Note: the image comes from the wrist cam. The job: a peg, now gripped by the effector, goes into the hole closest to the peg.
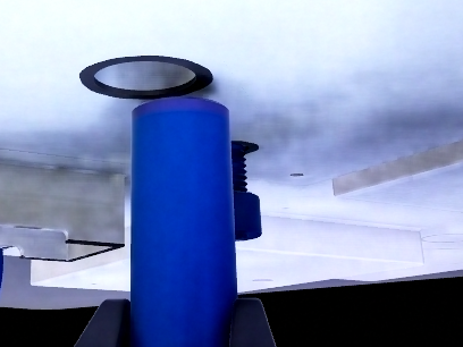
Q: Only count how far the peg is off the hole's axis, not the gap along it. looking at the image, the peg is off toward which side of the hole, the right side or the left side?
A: the right side
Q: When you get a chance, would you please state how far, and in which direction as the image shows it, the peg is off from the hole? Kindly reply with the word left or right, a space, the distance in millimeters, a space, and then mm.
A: right 5.7 mm
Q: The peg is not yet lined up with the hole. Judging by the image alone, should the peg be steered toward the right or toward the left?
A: Toward the left
